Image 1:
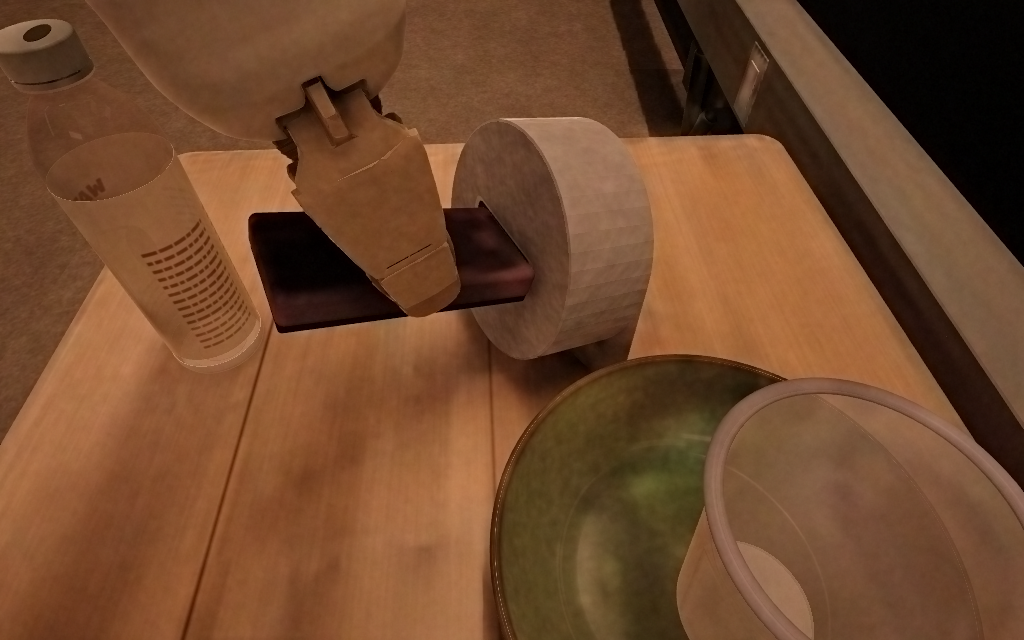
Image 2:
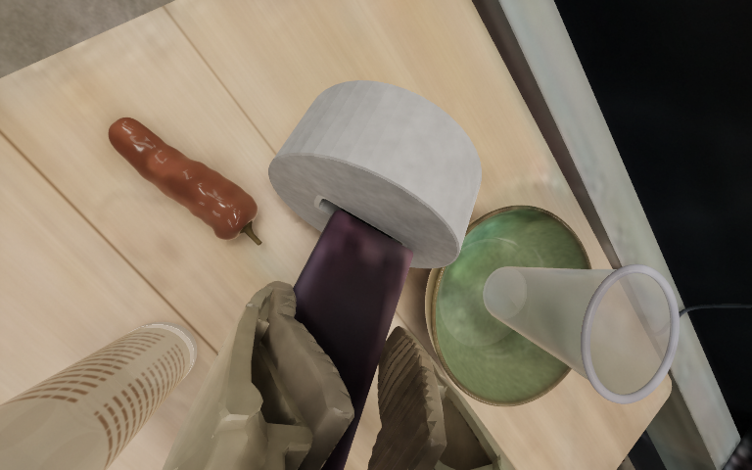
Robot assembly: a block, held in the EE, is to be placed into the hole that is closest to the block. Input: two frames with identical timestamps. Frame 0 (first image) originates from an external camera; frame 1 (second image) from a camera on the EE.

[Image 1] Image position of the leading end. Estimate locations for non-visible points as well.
(506, 252)

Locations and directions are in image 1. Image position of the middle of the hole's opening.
(500, 244)

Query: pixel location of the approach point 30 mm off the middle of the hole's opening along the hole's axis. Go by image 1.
(452, 251)

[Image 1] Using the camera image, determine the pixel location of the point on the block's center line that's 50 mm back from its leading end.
(425, 258)

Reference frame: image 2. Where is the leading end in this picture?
(372, 233)

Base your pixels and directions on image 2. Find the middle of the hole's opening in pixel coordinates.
(360, 225)

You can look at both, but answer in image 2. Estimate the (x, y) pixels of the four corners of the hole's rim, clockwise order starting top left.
(322, 197), (404, 244), (390, 248), (317, 207)

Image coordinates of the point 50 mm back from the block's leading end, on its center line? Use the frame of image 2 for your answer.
(344, 301)

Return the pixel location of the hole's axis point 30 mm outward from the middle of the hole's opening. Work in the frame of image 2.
(341, 263)

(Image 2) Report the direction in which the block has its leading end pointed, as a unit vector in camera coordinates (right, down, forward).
[0.35, -0.84, 0.42]

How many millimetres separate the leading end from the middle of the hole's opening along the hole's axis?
1.7 mm

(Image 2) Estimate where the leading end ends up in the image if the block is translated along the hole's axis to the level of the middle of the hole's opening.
(373, 231)

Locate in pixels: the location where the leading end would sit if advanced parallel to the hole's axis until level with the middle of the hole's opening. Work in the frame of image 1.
(508, 252)

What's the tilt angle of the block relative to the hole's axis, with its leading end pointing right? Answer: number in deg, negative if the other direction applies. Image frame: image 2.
-1.2

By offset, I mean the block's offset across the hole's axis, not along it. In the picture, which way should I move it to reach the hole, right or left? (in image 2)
left

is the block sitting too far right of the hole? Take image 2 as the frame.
yes

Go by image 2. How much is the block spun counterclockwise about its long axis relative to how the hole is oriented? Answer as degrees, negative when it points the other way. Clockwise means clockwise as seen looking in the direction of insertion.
-0.4

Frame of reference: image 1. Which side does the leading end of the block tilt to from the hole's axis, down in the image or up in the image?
down

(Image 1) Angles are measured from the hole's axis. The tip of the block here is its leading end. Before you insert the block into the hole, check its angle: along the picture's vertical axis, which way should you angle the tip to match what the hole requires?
Up

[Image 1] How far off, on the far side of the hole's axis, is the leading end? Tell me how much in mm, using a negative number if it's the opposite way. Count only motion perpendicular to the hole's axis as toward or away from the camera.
-9.3

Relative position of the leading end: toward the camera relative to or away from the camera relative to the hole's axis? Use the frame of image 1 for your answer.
toward
